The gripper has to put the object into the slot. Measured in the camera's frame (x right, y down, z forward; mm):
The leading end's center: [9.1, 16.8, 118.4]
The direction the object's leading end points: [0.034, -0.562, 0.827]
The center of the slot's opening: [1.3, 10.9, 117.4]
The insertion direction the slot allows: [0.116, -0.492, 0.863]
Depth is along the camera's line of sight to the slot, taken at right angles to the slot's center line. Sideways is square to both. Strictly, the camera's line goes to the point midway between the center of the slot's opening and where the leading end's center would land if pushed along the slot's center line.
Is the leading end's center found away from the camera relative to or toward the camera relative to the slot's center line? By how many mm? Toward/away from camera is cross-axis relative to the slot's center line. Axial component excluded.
Away, 5 mm
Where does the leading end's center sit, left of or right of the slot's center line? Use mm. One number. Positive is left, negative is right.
-8
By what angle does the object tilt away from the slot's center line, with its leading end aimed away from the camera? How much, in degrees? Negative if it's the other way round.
-4.1
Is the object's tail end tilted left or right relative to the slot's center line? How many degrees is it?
Right, 5.0°
